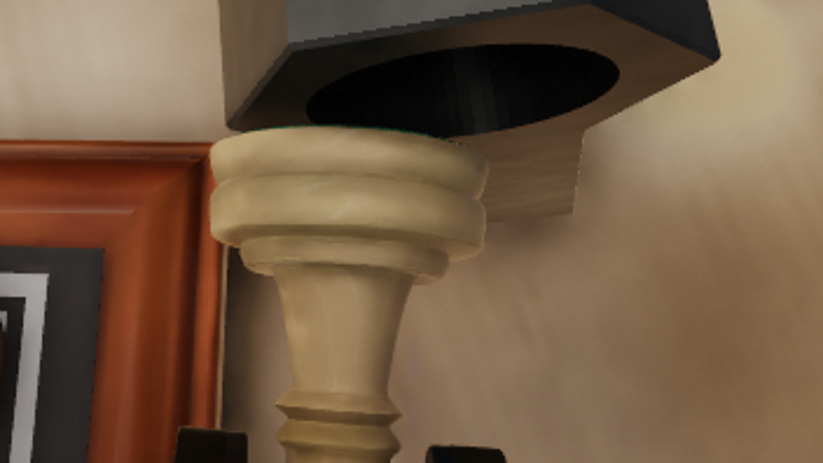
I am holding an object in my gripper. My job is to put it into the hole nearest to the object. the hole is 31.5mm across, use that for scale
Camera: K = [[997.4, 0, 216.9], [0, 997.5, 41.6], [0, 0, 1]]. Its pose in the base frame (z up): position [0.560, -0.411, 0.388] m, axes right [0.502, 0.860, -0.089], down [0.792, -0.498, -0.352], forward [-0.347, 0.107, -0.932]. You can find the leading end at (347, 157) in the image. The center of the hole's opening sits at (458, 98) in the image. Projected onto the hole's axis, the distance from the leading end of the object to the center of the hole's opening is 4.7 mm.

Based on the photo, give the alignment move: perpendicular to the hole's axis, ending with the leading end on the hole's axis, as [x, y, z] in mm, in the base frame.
[5.4, 10.5, 2.5]
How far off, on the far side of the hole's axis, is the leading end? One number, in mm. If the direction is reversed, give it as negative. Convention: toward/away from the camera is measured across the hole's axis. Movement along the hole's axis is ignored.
1.2
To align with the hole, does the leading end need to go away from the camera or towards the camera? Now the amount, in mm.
towards, 1.2 mm
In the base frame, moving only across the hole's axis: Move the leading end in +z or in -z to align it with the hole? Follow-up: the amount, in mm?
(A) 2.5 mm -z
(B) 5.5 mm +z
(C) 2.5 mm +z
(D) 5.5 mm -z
C
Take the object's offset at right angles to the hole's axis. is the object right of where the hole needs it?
no
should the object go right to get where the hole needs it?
yes
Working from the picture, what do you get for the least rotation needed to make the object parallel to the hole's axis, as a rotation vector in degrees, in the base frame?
[-1, -1, 7]
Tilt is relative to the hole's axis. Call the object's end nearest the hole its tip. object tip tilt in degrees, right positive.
8
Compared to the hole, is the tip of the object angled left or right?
Right.
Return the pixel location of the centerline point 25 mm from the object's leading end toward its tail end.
(338, 410)
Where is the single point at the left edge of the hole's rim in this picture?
(306, 115)
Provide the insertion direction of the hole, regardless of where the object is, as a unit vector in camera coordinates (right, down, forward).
[-0.05, -0.93, 0.36]
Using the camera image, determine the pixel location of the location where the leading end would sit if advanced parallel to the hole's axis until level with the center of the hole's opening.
(342, 114)
